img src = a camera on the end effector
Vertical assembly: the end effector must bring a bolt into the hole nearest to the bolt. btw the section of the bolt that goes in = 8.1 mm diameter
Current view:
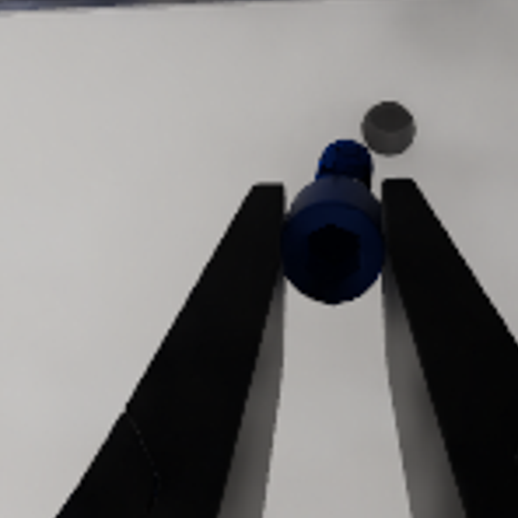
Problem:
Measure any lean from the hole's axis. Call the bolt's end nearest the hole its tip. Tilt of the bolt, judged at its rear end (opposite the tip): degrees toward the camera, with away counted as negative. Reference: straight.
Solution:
-3.5°
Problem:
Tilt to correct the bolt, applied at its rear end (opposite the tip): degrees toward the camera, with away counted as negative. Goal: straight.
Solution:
3.5°
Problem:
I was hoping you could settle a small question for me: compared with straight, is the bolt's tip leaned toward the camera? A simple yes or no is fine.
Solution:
Yes
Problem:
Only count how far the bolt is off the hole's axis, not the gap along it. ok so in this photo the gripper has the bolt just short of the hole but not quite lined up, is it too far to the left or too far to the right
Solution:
too far to the left
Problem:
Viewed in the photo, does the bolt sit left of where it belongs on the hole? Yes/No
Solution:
Yes
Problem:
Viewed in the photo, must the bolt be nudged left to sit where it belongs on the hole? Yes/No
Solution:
No
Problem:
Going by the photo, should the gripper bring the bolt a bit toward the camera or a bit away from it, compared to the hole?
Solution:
A bit toward the camera, 1.7 mm.
